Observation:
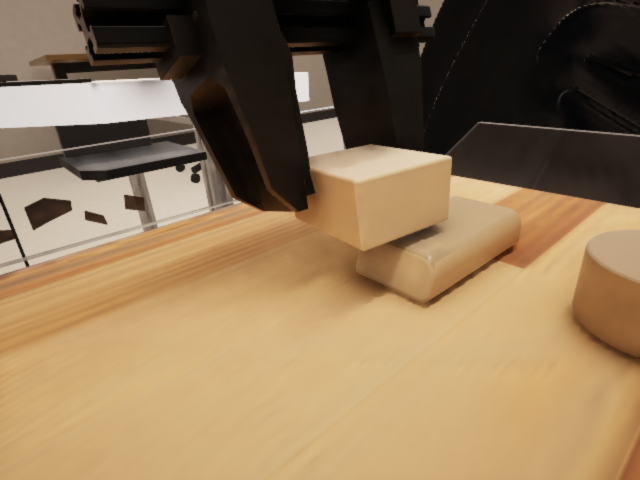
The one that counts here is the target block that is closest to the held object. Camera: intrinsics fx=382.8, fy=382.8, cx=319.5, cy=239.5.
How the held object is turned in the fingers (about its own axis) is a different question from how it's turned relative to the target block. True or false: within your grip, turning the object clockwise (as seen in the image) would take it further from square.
True
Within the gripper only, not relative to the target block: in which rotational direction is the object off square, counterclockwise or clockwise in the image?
Clockwise
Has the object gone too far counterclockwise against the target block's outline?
No
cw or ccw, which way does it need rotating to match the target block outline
ccw
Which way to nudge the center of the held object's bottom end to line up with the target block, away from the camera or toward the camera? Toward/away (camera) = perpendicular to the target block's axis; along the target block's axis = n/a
Away
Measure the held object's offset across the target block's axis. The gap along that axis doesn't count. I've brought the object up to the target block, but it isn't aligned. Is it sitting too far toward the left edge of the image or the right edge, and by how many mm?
The left edge, 19.6 mm
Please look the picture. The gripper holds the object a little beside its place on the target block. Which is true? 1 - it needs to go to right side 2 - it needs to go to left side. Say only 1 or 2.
1
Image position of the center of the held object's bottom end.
x=368, y=219
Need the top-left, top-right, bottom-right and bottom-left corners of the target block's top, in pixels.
x=363, y=232, x=452, y=193, x=519, y=208, x=432, y=257
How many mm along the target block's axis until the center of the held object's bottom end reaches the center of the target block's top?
2.1 mm
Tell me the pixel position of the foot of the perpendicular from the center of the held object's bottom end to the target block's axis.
x=444, y=212
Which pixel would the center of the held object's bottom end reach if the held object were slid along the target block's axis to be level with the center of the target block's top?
x=368, y=227
